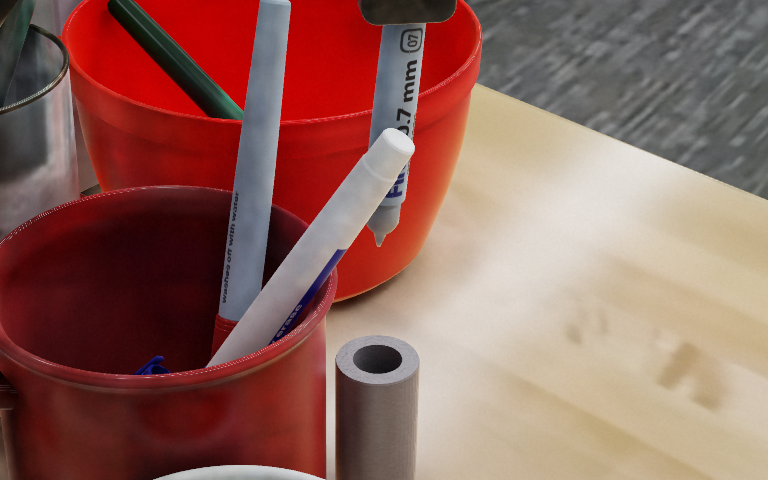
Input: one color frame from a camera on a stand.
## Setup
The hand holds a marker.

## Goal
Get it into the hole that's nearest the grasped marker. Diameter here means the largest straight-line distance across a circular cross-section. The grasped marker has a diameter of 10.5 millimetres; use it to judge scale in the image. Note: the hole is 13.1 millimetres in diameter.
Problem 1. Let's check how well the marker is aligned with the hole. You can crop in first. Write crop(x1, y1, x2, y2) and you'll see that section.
crop(240, 150, 510, 420)
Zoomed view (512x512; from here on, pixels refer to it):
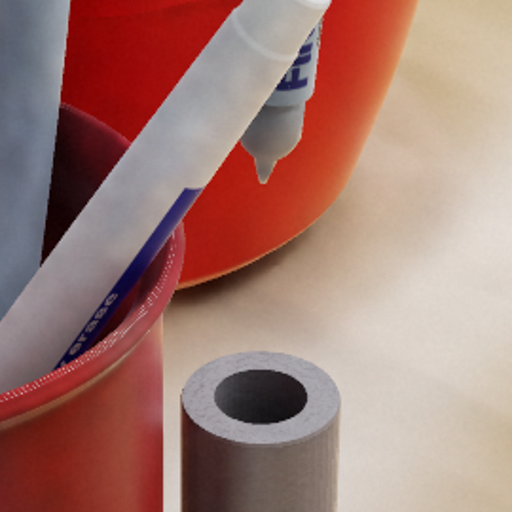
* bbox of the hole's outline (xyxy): [213, 369, 307, 424]
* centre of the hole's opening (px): [260, 396]
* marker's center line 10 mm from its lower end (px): [270, 118]
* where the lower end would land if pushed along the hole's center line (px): [259, 395]
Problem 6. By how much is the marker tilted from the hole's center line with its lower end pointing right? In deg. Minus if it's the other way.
-4.7
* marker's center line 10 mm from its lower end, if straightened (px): [263, 117]
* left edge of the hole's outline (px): [213, 395]
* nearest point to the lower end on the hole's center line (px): [264, 182]
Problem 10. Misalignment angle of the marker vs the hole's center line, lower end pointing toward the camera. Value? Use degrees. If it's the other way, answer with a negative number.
-0.9
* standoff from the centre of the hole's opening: 35 mm
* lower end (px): [262, 182]
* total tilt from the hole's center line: 4.8°
